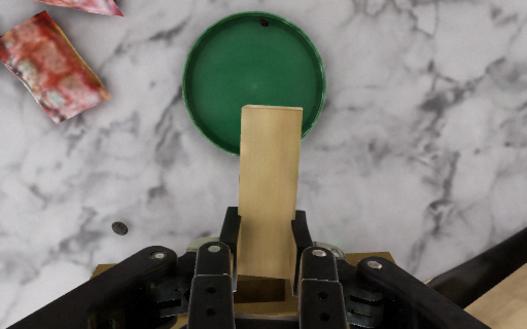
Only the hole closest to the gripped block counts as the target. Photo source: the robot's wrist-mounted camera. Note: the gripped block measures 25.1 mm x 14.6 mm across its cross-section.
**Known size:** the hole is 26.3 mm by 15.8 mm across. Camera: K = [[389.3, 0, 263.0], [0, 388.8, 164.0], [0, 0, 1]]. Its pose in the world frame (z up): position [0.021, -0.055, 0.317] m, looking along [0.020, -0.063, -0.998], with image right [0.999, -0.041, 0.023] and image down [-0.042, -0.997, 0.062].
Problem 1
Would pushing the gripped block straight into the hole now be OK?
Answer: No. Swing the gripped block's back end 5° left and 9° closer to the camera, pivoting on its leading end. Roll it 8° counterclockwise, as seen from its back end. Shift the gripped block 3 mm left and 2 mm closer to the camera. Then push it straight in.
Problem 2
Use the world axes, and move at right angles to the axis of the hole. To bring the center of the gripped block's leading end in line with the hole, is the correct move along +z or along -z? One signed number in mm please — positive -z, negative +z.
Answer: -2
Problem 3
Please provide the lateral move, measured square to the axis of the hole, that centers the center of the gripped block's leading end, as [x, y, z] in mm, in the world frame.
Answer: [-3.4, -0.8, 2.3]
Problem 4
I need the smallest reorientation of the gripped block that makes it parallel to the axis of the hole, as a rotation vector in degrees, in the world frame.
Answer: [9, -2, 5]
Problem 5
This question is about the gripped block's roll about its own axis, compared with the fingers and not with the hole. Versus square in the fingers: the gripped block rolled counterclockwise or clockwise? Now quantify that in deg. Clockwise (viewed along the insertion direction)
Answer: clockwise, 6°
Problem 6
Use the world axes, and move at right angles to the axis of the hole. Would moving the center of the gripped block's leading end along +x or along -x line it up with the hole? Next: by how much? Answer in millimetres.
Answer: -x, 3 mm
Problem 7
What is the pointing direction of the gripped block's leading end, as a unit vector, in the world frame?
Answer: [-0.08, -0.98, -0.16]
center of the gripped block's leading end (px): [264, 269]
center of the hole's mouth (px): [258, 290]
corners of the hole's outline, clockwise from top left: [231, 281], [284, 278], [287, 301], [229, 303]
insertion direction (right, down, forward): [0.03, 0.93, 0.38]
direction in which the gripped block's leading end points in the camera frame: [-0.05, 0.97, 0.22]
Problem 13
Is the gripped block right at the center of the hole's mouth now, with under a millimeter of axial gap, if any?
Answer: no
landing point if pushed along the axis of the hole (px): [265, 286]
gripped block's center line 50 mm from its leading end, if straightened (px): [261, 171]
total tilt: 10°
